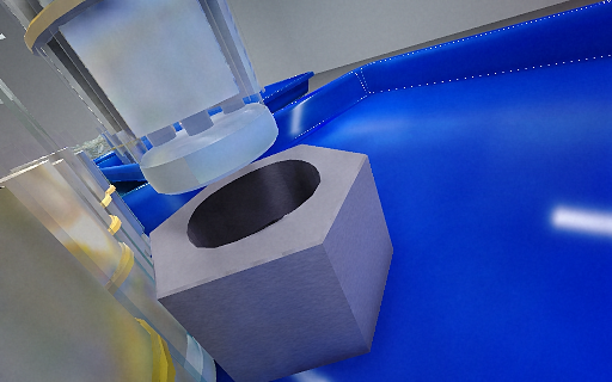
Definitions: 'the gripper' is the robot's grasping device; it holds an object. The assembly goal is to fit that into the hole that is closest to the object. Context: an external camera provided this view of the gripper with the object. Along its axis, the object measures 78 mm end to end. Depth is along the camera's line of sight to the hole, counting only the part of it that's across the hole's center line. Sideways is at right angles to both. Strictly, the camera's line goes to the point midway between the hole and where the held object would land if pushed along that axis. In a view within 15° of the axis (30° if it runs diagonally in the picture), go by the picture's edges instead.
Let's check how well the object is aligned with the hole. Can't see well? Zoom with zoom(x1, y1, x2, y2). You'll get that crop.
zoom(40, 0, 410, 370)
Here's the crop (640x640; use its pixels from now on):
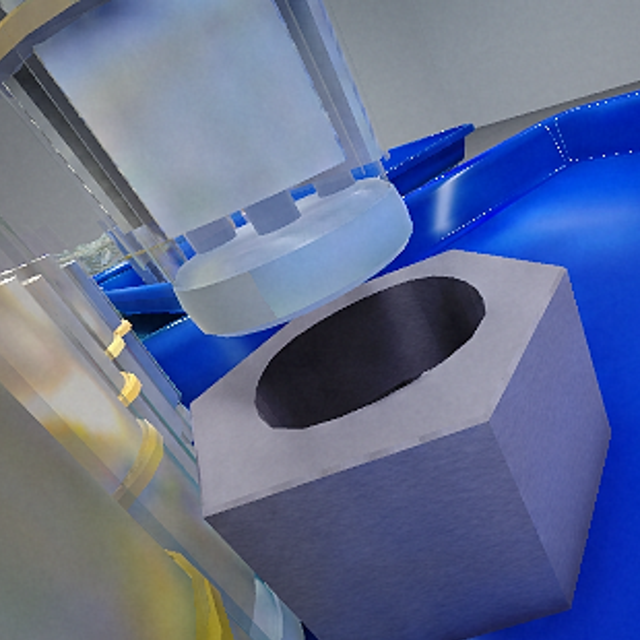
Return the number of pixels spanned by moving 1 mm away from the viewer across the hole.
2.2
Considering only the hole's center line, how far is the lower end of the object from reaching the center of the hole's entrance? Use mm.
13.7 mm
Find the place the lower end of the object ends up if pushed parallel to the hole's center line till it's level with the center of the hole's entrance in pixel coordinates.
(351, 343)
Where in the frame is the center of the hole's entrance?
(367, 337)
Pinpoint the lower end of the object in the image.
(313, 275)
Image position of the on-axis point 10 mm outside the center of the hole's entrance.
(341, 288)
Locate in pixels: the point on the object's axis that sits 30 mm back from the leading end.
(200, 79)
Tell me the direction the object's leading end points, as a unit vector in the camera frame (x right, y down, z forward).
[0.35, 0.82, 0.46]
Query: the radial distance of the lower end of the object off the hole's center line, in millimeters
3.2 mm
